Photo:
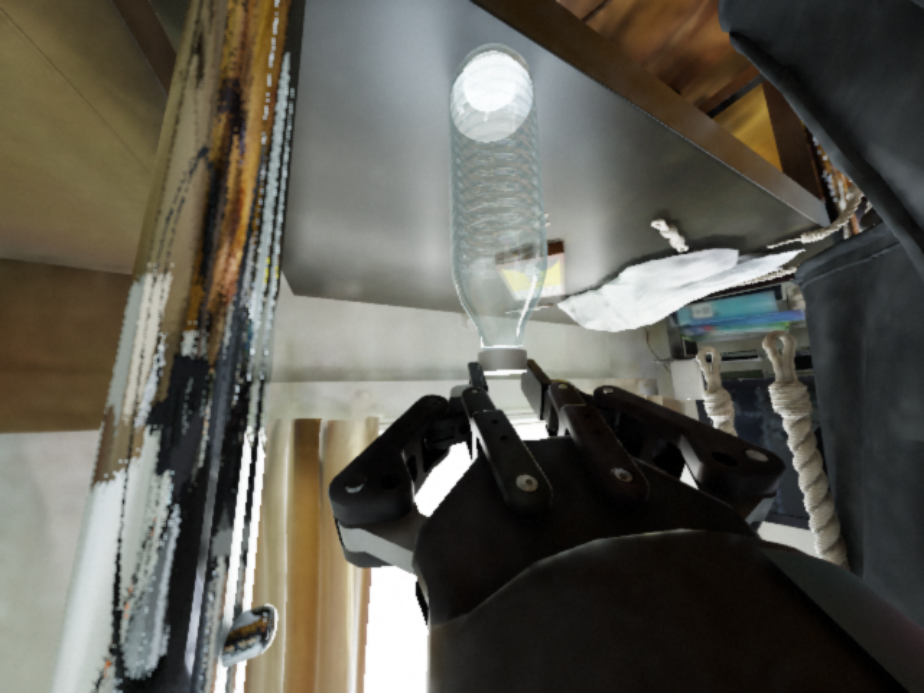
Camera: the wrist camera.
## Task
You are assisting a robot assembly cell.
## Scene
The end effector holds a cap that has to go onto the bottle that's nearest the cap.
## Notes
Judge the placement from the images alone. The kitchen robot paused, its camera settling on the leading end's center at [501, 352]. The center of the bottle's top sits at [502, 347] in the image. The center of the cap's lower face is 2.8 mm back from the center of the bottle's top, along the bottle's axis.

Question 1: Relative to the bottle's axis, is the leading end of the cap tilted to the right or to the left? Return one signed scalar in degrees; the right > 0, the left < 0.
0
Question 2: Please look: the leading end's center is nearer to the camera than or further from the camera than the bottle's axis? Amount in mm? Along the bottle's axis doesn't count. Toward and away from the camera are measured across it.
Hard to tell from this view: probably between 7.0 mm nearer and 17.0 mm further. A closer look or another angle would help.
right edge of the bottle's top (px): [523, 346]
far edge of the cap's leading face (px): [501, 356]
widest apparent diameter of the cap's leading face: 49 px
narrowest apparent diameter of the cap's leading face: 7 px
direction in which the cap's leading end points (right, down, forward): [-0.03, -0.98, 0.18]
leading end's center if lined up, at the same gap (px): [502, 352]
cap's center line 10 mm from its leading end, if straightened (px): [502, 369]
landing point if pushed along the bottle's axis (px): [501, 348]
